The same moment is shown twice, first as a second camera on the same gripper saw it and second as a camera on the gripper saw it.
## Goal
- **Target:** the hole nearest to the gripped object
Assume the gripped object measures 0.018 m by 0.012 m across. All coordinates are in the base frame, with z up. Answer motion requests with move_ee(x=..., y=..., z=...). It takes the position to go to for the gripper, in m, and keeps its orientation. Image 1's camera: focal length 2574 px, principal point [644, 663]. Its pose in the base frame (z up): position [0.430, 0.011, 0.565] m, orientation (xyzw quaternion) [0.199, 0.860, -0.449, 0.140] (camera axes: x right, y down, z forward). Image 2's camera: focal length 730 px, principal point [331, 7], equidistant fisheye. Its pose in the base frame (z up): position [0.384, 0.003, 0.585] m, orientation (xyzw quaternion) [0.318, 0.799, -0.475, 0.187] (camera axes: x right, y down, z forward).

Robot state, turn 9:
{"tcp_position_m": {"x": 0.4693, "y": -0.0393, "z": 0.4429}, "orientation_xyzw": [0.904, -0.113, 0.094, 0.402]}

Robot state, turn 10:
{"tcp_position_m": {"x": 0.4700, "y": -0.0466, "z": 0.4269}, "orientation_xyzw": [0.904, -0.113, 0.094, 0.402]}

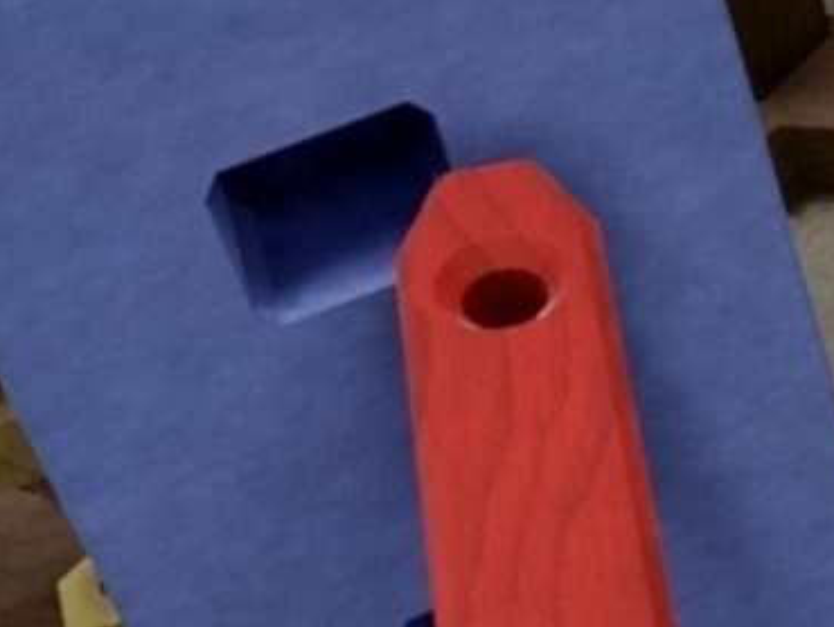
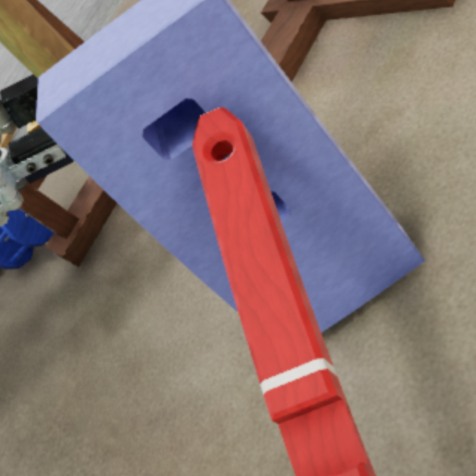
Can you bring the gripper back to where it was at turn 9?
move_ee(x=0.4693, y=-0.0393, z=0.4429)
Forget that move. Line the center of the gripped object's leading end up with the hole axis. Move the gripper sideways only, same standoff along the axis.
move_ee(x=0.4825, y=-0.0466, z=0.4315)
